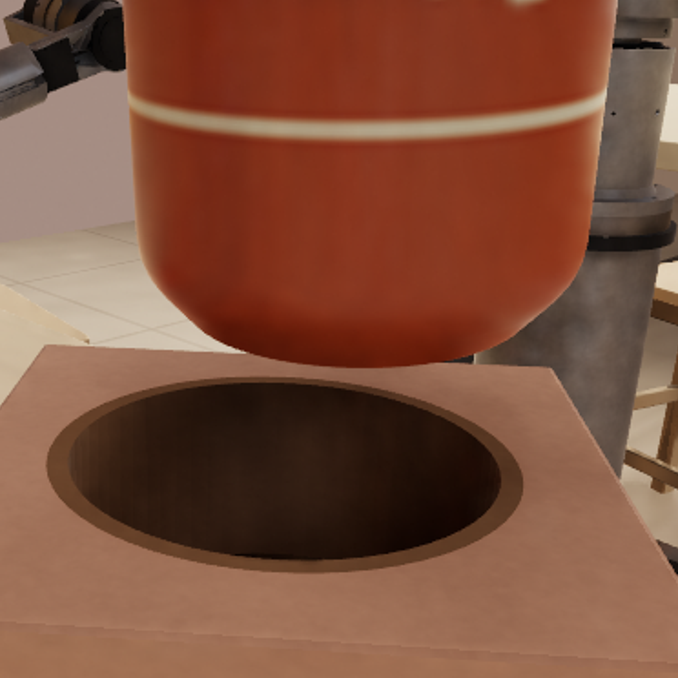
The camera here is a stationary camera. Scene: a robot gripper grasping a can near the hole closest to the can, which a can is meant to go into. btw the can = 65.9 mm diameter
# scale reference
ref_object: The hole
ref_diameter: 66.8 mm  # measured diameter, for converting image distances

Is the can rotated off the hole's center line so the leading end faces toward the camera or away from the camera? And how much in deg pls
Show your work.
If it were straight, the can would be seen about 74° from end-on
It's seen about 71° from end-on
Its upper end leans 74 - 71 = 3° toward the camera, so its leading end points away from the camera
=> 3° away

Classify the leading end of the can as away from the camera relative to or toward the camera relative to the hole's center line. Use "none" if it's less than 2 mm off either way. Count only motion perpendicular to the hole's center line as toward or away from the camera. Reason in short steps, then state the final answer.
Leading end at (354, 306), hole at (283, 455)
Gap along the axis ≈ 22.6 mm
Pushed straight in, it lands at (345, 441)
Its miss has a component of 18.1 px away from the camera
Scale that way ≈ 2.47 px/mm
Offset = 18.1 / 2.47 = 7.3 mm
=> Away

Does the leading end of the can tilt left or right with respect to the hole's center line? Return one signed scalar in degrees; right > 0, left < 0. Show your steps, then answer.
Leading end at (354, 306)
30 mm back along its center line: (360, 106)
If it were straight, that would be at (369, 105)
The difference has a component of 8.6 px left
At about 7.02 px/mm, that's 8.6 / 7.02 = 1.2 mm
Its upper end leans asin(1.2 / 30) = 2° that way, so its leading end points right
=> +2

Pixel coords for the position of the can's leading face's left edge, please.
(183, 304)

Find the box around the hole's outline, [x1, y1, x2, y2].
[68, 382, 500, 559]

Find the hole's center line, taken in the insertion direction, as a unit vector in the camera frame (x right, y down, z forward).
[-0.02, 0.92, 0.39]

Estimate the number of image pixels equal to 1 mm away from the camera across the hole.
2.6

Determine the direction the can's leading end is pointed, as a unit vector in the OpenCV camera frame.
[0.02, 0.90, 0.43]
